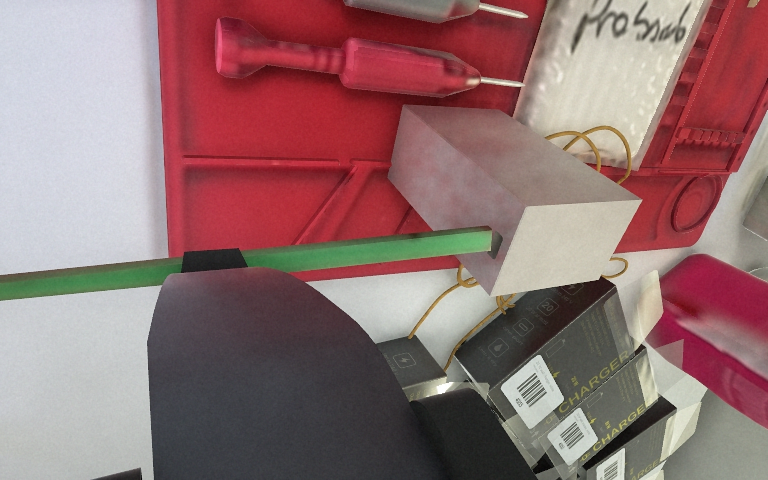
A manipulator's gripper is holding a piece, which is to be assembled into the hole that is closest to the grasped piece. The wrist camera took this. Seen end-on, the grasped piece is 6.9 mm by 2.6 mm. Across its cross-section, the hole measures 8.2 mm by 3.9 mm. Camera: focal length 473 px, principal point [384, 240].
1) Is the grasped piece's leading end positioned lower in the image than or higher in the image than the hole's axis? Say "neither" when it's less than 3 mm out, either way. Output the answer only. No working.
neither

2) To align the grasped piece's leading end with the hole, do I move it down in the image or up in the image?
down

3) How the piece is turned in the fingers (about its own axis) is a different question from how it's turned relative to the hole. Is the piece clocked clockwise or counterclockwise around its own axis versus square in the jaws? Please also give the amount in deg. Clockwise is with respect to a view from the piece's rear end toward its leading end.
counterclockwise, 6 deg

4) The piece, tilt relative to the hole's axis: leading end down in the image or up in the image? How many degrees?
0 deg

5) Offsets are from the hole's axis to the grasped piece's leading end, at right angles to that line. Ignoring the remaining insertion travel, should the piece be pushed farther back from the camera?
Yes.

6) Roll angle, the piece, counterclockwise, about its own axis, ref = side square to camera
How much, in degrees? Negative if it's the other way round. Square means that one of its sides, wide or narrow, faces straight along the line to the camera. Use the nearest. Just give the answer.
-33
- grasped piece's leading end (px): [491, 239]
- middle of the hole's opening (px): [495, 245]
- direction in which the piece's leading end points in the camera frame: [0.90, -0.08, 0.43]
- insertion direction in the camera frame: [0.90, -0.08, 0.43]
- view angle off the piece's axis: 52 deg
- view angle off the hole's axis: 51 deg
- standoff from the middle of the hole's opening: 5 mm
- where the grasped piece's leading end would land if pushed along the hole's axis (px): [507, 238]
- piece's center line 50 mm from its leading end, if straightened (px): [316, 256]
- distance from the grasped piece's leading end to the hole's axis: 6 mm
